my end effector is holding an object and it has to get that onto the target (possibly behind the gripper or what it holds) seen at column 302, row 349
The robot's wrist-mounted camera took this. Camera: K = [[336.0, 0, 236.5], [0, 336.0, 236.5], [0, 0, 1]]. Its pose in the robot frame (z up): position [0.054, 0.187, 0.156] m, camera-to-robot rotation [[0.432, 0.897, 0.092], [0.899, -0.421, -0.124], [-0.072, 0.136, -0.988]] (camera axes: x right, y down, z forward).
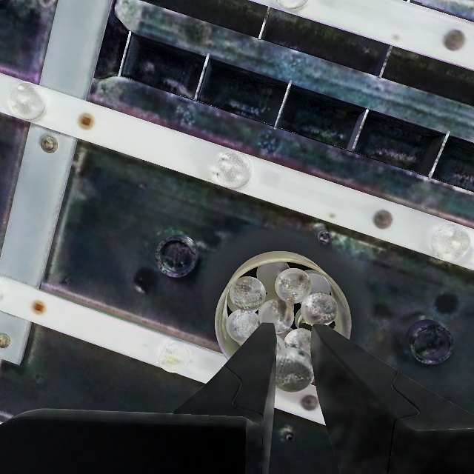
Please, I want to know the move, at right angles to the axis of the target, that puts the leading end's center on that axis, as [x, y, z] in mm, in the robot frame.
[12.6, 2.9, 0.0]
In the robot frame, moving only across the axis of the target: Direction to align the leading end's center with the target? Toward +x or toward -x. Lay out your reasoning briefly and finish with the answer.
Move to the right ≈ 5.6 mm, along [0.22, 0.97, 0.00]
Move further from the camera ≈ 11.6 mm, along [0.97, -0.22, 0.00]
x: 5.6 × 0.22 + 11.6 × 0.97 = 12.5 mm
So: +x
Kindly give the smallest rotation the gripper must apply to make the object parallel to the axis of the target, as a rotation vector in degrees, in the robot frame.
[-2, -4, 0]
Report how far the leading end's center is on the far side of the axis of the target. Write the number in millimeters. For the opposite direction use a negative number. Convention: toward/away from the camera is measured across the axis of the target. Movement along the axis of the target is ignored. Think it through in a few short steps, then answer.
Leading end at (290, 368), target at (302, 349)
Gap along the axis ≈ 34.6 mm
Pushed straight on, it lands at (284, 326)
Its miss has a component of 25.6 px nearer to the camera
Scale that way ≈ 2.21 px/mm
Offset = 25.6 / 2.21 = 11.6 mm
So: -11.6
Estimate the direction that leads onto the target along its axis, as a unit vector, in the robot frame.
[0.00, 0.00, -1.00]
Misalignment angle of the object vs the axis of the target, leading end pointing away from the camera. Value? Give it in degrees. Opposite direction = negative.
-5
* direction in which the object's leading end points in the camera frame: [0.07, -0.22, 0.97]
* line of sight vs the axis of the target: 27 degrees
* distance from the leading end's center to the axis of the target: 12.9 mm
